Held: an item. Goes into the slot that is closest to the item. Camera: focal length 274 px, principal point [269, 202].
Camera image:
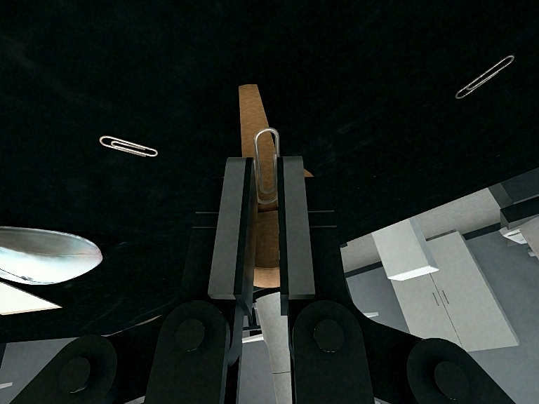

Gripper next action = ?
Tilt the item's back end 12 deg toward the camera, pivoting on its leading end. Turn it 7 deg clockwise, as seen from its back end. Shift the item 2.8 mm away from the camera. Then push it straight in.

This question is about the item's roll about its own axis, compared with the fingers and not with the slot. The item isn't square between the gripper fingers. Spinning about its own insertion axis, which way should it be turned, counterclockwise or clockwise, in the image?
clockwise

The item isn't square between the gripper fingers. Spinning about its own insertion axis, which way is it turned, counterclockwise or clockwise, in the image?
counterclockwise
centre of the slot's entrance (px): [268, 207]
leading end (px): [268, 203]
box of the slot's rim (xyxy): [253, 202, 282, 212]
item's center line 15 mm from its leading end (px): [266, 169]
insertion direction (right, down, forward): [0.00, 0.47, 0.88]
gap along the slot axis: 8.5 mm
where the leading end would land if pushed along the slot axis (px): [268, 214]
